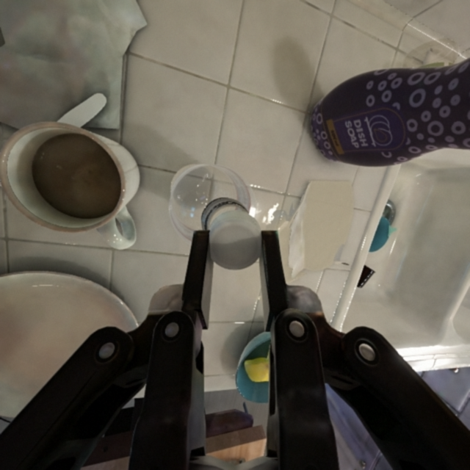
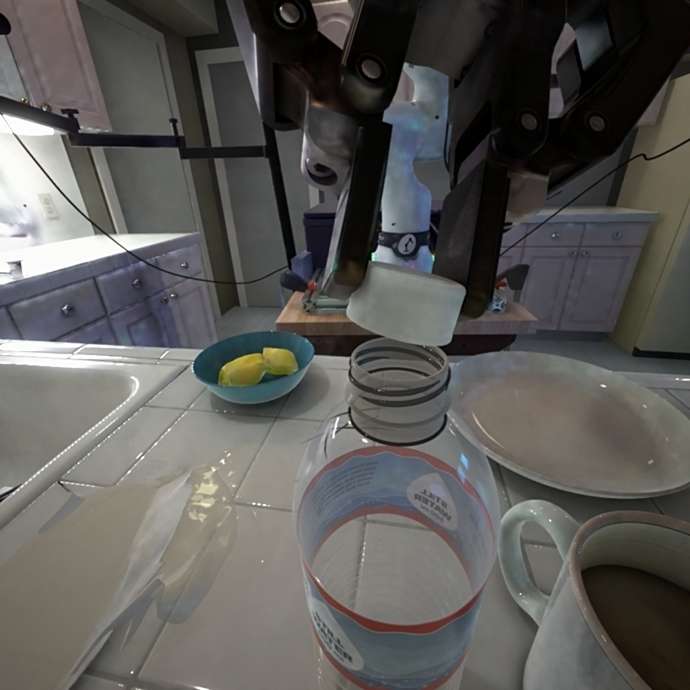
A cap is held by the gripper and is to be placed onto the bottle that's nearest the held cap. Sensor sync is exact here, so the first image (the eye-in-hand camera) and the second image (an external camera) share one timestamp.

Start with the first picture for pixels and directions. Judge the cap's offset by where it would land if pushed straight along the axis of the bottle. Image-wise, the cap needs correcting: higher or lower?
Higher
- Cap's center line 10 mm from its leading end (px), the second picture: (409, 285)
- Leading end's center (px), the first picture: (234, 235)
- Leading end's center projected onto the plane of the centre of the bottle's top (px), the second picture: (396, 352)
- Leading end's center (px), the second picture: (397, 325)
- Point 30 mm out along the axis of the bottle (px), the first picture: (248, 247)
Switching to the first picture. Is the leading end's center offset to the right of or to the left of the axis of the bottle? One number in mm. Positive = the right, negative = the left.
0.3
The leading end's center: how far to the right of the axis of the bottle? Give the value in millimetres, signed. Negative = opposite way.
0.3
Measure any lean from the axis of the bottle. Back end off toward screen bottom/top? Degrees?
Toward screen bottom, 5°
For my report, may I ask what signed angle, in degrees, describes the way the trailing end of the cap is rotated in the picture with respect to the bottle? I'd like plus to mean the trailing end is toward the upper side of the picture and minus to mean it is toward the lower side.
-5°
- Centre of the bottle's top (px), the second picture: (399, 356)
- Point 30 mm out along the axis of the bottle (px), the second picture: (404, 229)
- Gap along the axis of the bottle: 7.6 mm
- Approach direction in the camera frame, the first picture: [-0.26, -0.30, 0.92]
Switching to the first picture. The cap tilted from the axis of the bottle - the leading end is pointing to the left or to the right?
Right
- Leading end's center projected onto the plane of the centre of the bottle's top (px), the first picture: (231, 230)
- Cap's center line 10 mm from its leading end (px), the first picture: (234, 243)
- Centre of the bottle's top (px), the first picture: (230, 227)
